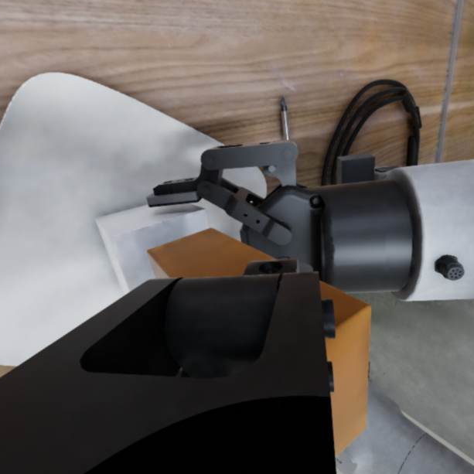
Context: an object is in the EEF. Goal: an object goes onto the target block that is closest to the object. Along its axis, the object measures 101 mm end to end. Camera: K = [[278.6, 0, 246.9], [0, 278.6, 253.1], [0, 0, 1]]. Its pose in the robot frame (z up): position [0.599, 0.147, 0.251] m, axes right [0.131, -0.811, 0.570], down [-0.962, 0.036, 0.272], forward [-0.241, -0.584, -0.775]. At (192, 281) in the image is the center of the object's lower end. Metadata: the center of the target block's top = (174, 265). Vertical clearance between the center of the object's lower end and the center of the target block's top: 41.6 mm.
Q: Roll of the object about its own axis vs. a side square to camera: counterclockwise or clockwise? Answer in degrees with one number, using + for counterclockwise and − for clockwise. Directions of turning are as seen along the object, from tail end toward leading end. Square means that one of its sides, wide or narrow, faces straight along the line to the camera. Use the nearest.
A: -26

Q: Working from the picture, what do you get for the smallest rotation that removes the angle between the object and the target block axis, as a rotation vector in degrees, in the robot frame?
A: [2, 1, 0]

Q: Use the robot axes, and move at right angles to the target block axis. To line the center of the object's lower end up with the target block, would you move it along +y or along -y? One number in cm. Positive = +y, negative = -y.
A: -0.51

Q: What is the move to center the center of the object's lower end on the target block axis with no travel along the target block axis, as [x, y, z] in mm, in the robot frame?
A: [-4.0, -5.1, 0.0]

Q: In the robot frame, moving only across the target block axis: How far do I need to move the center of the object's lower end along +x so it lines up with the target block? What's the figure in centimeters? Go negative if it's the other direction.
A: -0.40

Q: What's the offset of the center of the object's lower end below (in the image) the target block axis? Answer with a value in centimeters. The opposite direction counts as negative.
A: -0.47

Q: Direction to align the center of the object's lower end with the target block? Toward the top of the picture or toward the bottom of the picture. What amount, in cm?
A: 0.47 cm down

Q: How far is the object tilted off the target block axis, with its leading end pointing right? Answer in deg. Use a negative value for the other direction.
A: 2

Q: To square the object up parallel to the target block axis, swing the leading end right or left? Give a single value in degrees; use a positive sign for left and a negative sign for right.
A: 2

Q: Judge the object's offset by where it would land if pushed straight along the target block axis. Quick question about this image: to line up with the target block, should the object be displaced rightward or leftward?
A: It should be displaced rightward.

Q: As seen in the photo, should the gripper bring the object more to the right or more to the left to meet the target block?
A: It should bring it more to the right.

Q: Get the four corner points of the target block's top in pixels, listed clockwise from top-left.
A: (109, 237), (206, 207), (222, 285), (140, 323)

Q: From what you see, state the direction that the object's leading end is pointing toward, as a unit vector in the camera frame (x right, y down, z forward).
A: [-0.54, -0.29, 0.79]

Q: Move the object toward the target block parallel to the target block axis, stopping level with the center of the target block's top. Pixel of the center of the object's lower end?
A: (167, 259)

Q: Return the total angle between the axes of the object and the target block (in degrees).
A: 2
